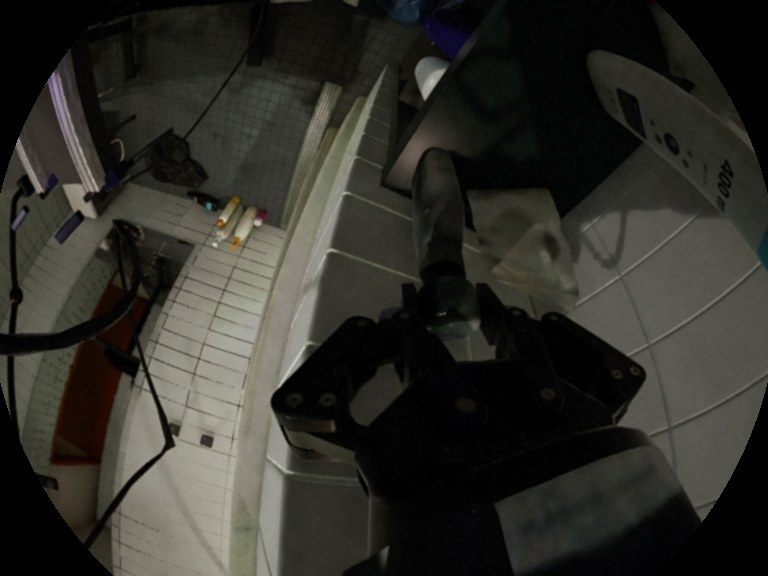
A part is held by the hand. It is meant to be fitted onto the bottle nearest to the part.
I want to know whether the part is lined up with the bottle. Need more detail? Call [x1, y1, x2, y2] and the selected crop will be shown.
[390, 230, 510, 350]
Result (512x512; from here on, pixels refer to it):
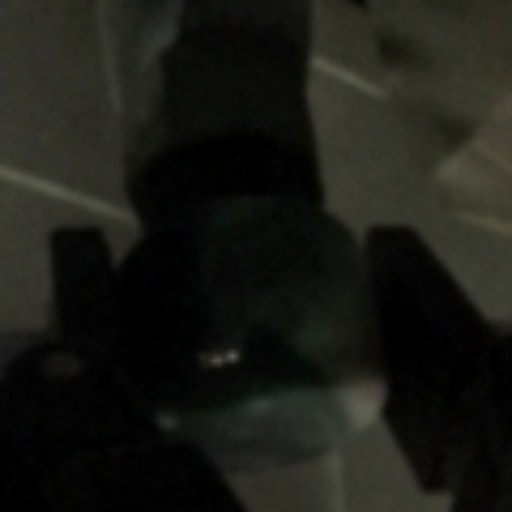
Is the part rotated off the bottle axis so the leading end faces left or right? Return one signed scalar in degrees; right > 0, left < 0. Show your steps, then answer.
Leading end at (237, 271)
20 mm back along its center line: (256, 396)
If it were straight, that would be at (248, 397)
The difference has a component of 7.9 px right
At about 7.6 px/mm, that's 7.9 / 7.6 = 1.0 mm
Its tail end leans asin(1.0 / 20) = 3° that way, so its leading end points left
So: -3
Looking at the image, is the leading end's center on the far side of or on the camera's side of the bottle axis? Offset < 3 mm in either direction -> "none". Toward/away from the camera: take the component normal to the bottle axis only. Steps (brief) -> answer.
Leading end at (237, 271), bottle at (228, 196)
Gap along the axis ≈ 16.7 mm
Pushed straight on, it lands at (227, 179)
Its miss has a component of 17.0 px towards the camera
Scale that way ≈ 4.18 px/mm
Offset = 17.0 / 4.18 = 4.1 mm
So: camera's side
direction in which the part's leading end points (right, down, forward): [0.00, -0.80, 0.60]
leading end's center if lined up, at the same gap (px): (237, 287)
